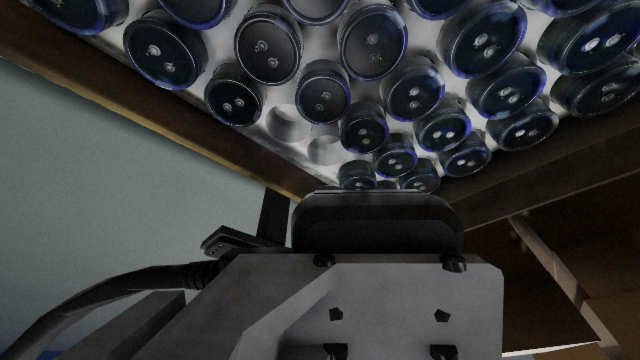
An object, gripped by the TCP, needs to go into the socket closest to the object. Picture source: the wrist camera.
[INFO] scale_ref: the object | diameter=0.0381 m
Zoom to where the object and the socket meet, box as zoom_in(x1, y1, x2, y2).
zoom_in(260, 110, 380, 230)
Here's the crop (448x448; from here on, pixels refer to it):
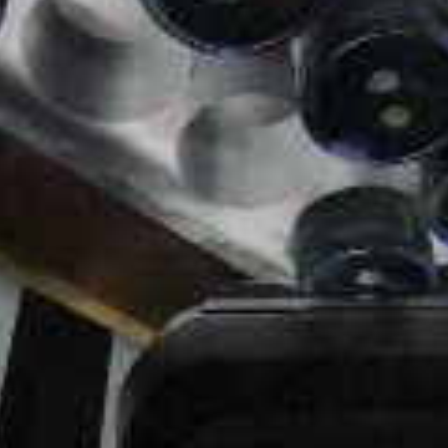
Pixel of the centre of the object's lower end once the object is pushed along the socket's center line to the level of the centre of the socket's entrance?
[253, 184]
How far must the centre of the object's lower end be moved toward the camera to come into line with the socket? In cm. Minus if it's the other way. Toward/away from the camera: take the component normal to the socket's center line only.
+0.98
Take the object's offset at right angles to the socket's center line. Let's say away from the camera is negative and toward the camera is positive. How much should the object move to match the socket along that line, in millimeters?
+9.8 mm
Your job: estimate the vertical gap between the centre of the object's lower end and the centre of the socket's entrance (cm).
4.63 cm
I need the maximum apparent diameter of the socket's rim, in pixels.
153 px
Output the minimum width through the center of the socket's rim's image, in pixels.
113 px
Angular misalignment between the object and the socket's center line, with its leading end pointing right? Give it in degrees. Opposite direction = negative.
+1
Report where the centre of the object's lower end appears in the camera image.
[257, 326]
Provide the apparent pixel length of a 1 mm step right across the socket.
3.9
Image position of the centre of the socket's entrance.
[252, 157]
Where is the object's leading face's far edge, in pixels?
[258, 367]
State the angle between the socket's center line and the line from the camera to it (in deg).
43 deg
